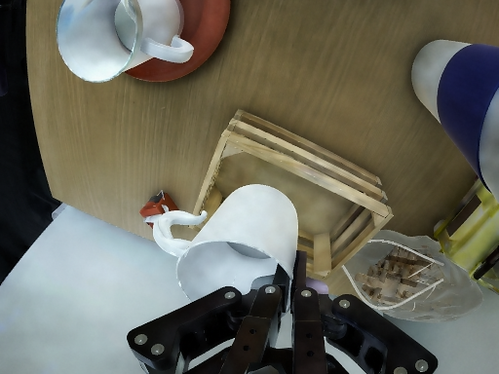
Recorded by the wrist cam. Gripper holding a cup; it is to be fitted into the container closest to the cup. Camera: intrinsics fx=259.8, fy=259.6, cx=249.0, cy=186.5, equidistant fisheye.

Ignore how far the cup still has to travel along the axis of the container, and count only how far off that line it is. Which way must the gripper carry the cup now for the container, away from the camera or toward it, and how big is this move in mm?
Away from the camera, 8.4 mm.
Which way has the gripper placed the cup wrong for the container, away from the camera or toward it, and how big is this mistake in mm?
Toward the camera, 8.4 mm.
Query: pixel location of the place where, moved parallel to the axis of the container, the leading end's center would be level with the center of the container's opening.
(260, 213)
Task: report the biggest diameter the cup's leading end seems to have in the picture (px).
76
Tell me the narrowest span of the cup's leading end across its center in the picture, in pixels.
64
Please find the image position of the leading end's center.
(259, 219)
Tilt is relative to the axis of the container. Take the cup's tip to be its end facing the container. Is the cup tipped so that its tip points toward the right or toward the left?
Its tip points toward the right.
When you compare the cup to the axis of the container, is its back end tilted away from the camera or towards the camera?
towards
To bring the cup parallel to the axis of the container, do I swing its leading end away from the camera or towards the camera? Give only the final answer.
towards
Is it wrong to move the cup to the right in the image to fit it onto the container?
No
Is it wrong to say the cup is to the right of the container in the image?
Yes
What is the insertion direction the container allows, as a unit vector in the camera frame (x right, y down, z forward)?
[0.17, -0.59, 0.79]
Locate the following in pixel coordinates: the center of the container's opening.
(286, 223)
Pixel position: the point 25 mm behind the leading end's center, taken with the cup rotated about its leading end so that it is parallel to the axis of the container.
(254, 241)
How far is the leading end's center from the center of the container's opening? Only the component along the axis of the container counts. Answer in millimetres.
8.0 mm
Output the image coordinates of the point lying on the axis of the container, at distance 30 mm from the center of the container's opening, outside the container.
(283, 249)
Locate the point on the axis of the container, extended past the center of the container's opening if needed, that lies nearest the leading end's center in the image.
(285, 230)
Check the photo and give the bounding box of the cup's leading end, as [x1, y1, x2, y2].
[222, 184, 297, 250]
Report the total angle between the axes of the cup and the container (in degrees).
13
